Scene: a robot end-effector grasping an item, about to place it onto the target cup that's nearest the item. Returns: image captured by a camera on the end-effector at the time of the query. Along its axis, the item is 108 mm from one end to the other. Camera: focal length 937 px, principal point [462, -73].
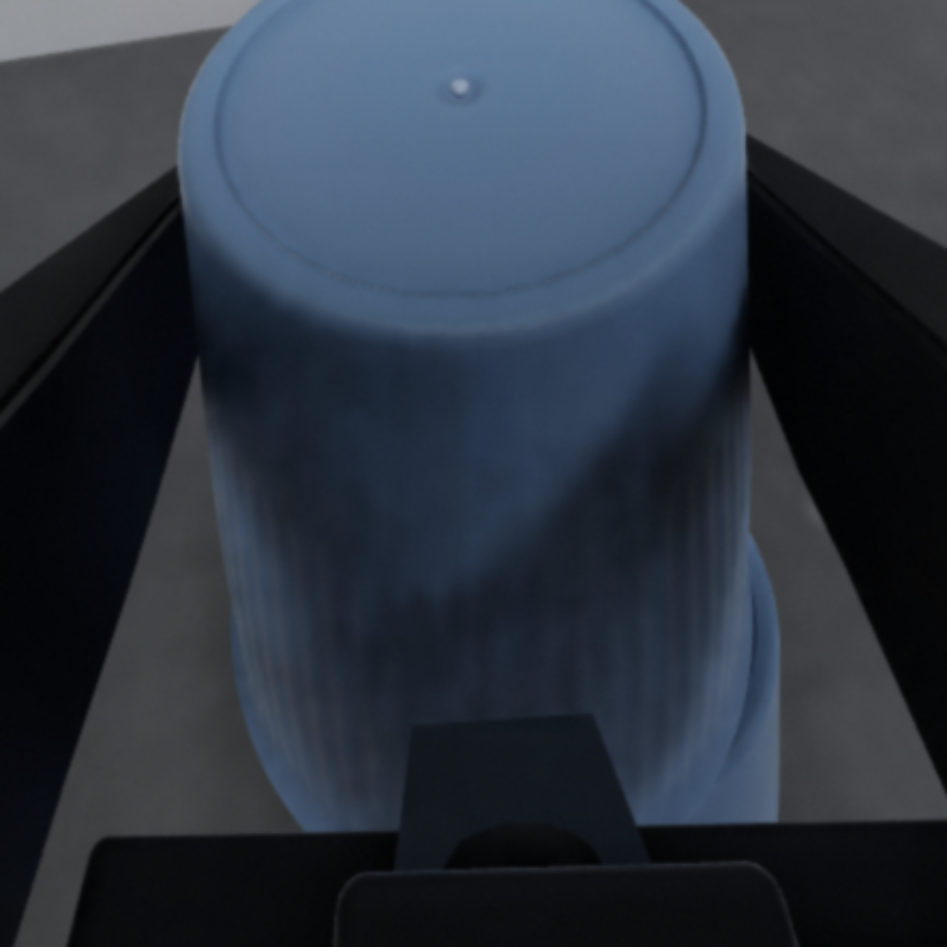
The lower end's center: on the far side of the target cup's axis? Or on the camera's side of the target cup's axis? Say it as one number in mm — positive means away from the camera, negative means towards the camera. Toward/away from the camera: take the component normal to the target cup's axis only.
-2.6
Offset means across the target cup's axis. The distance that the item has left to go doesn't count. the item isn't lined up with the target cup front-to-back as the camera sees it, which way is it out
forward, toward the camera
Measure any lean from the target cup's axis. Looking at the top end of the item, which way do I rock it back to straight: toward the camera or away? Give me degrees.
Away from the camera, 2.4°
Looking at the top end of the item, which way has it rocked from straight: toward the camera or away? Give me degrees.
Toward the camera, 2.4°
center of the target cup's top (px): [607, 589]
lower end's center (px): [488, 560]
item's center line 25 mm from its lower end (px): [484, 485]
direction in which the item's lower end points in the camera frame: [0.04, 0.83, 0.56]
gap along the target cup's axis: 12.0 mm
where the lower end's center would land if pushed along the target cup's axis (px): [490, 595]
